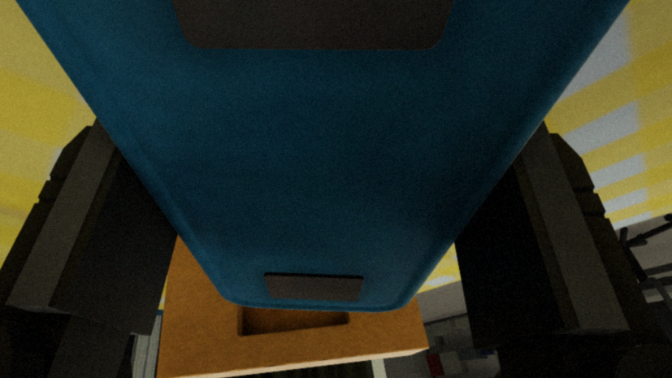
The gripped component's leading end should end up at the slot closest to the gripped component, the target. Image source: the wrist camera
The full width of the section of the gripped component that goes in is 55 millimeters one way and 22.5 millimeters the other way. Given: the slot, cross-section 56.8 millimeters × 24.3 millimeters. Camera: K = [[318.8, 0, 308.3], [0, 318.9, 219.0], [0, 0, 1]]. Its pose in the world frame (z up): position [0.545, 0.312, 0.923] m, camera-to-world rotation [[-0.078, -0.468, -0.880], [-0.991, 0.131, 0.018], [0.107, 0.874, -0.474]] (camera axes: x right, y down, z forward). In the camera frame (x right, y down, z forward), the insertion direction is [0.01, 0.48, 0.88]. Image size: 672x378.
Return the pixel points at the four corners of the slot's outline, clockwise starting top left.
(237, 289), (342, 277), (350, 323), (237, 337)

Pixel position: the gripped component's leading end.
(315, 278)

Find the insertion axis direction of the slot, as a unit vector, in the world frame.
[-1.00, 0.07, 0.00]

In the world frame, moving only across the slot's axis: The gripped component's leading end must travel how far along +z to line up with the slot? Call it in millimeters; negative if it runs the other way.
-7

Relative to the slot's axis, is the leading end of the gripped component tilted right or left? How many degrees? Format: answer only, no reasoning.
0 degrees

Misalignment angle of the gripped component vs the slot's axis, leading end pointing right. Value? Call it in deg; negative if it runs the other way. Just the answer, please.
0

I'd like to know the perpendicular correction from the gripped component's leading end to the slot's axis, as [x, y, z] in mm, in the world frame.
[0.7, 10.8, -7.1]

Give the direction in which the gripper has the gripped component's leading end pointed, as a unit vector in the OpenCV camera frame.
[0.02, 0.55, 0.83]

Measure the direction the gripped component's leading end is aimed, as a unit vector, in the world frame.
[-0.99, 0.07, 0.09]

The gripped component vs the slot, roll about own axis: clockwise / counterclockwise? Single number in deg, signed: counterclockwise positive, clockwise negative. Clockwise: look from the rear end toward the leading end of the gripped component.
-9

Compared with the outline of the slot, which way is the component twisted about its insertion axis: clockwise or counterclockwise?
It's twisted clockwise.

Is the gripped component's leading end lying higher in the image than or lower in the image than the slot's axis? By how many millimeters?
lower, 6 mm

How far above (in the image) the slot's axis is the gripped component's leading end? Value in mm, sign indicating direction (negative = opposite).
-6

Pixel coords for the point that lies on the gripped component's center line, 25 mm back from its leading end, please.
(315, 240)

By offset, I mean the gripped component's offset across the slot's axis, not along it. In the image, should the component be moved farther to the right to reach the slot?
No

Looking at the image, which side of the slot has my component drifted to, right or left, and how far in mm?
Right, 11 mm

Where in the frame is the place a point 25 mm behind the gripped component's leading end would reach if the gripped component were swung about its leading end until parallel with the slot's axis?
(315, 248)

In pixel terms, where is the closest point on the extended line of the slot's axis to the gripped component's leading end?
(281, 261)

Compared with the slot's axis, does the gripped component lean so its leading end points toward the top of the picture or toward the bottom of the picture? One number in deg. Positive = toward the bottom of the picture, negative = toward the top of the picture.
+5

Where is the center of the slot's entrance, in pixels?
(292, 306)

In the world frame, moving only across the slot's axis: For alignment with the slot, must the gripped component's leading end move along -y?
no

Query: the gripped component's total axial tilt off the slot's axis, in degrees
5 degrees
